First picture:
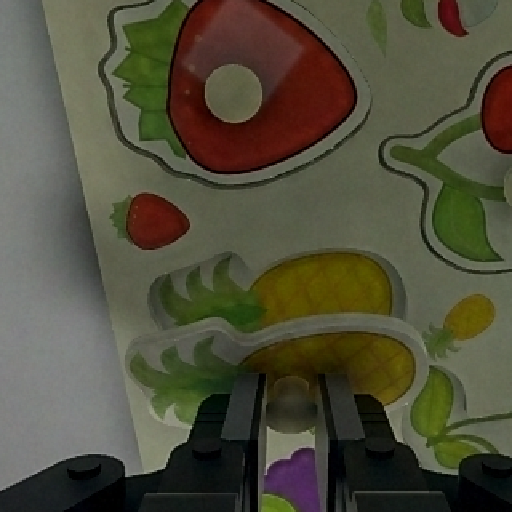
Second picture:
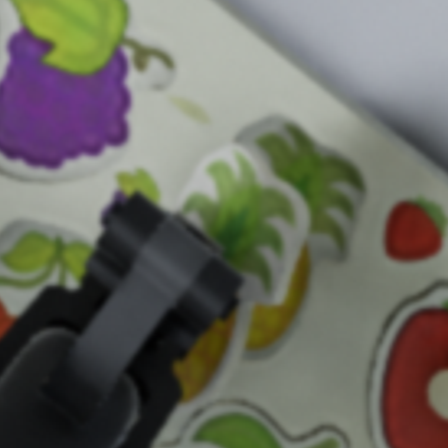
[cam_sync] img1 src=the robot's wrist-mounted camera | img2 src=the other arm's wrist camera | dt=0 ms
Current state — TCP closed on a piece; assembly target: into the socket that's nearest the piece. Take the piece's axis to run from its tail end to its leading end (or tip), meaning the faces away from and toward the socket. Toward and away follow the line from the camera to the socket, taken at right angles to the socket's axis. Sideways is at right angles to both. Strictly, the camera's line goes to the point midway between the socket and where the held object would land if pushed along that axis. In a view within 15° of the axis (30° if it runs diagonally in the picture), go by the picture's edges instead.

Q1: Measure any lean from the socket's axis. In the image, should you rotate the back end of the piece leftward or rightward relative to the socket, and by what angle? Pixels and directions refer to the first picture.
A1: Rightward, 2°
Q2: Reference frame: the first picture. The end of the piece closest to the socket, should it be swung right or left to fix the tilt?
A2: It should be swung left.
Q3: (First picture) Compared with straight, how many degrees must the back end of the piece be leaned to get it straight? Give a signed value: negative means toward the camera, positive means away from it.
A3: -23°
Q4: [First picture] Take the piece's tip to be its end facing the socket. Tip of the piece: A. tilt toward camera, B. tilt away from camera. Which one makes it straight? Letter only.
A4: B
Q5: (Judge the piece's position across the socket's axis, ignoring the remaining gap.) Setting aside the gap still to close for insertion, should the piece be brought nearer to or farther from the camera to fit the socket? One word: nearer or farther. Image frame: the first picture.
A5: farther
